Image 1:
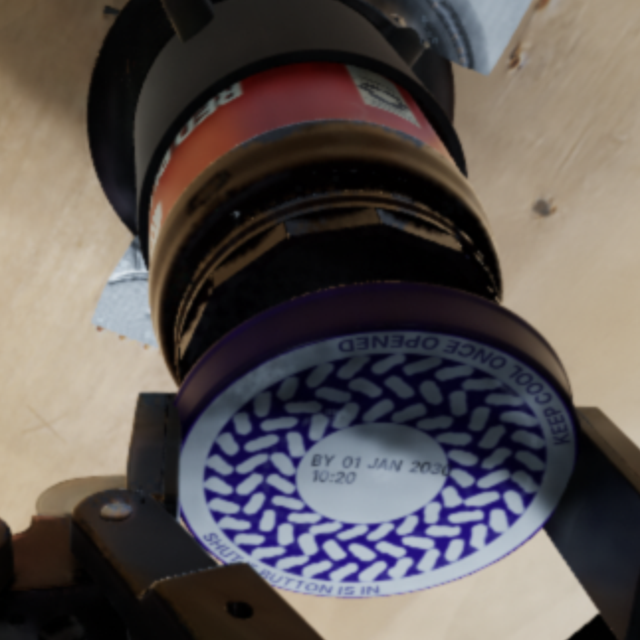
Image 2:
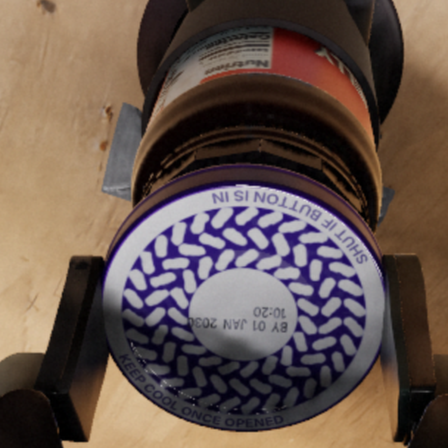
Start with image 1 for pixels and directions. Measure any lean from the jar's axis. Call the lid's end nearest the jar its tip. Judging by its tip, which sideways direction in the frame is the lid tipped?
Right
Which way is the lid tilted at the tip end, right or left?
Right
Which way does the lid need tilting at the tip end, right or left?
Left
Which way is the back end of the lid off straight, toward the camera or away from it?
Away from the camera, by 7.8°.
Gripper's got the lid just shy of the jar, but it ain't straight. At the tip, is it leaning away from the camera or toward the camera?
Toward
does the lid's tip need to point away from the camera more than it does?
yes
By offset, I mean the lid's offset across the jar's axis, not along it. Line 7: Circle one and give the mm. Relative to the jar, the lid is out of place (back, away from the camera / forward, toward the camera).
Back, away from the camera, 1.0 mm
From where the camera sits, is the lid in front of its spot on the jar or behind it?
behind
